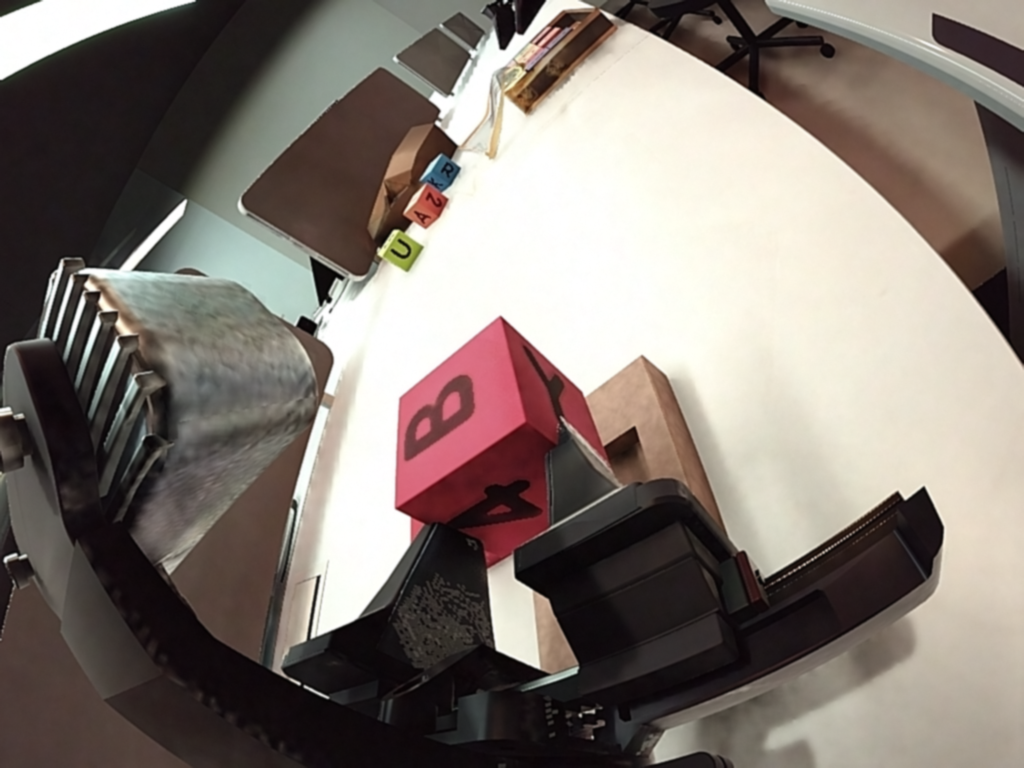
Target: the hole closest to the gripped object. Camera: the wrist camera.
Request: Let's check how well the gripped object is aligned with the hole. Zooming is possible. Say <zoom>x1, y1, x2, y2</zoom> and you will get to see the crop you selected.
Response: <zoom>330, 260, 720, 650</zoom>
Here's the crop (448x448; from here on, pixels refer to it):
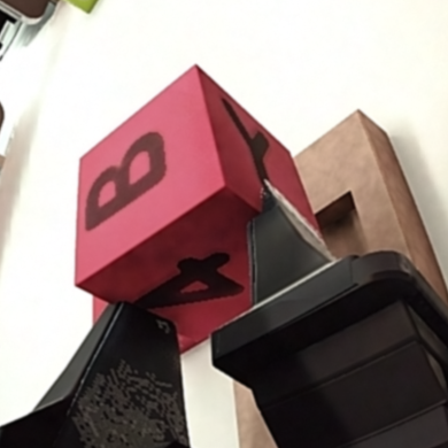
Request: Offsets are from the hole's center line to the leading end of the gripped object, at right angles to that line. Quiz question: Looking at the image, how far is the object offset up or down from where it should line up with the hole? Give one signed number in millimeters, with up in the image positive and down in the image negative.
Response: +5 mm
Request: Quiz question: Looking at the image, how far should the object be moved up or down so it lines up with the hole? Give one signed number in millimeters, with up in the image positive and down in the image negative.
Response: -5 mm
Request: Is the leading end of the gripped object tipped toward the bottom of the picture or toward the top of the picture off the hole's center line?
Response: Down
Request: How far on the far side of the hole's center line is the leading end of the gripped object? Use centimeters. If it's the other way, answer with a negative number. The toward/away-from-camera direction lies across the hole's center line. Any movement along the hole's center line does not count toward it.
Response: 0.0
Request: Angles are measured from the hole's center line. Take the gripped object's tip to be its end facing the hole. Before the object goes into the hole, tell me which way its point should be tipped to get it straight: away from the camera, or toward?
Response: Toward
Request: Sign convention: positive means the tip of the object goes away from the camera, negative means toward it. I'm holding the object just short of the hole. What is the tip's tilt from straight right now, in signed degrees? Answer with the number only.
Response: 5
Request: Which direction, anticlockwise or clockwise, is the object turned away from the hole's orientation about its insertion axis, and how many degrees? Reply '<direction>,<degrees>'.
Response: anticlockwise,6
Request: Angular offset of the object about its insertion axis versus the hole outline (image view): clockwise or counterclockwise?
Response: counterclockwise
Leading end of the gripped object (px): [246, 244]
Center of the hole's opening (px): [308, 286]
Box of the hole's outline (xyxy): [245, 189, 389, 381]
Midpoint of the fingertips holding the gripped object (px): [206, 233]
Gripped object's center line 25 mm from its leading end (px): [196, 210]
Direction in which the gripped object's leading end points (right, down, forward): [0.64, 0.52, 0.57]
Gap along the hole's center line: 3.5 cm
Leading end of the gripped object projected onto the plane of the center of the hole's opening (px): [313, 275]
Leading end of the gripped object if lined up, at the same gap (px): [240, 257]
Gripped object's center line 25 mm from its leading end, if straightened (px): [188, 216]
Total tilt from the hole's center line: 8 degrees
